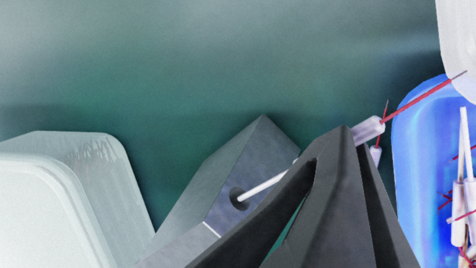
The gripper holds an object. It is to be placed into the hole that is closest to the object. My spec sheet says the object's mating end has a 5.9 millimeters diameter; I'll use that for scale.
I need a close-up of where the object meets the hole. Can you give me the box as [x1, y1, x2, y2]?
[180, 140, 300, 260]
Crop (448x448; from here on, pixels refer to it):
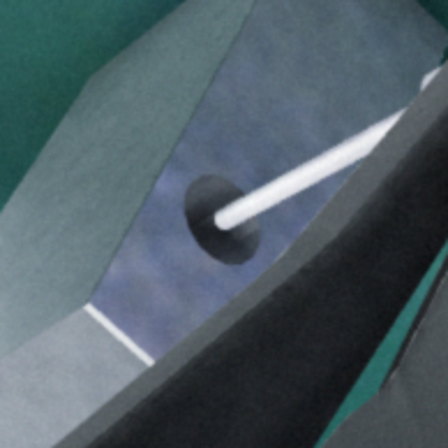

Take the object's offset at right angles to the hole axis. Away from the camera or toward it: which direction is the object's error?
Toward the camera.

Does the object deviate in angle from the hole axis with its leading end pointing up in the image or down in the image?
up

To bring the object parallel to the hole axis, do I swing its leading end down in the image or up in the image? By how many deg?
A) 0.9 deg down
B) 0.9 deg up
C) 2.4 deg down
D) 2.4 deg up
C

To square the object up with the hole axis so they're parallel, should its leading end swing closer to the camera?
yes

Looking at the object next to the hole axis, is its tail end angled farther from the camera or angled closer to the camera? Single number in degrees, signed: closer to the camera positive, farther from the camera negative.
+4.9

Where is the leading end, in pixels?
(221, 221)

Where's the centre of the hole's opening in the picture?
(222, 219)

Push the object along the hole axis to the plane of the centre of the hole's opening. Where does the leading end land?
(175, 250)
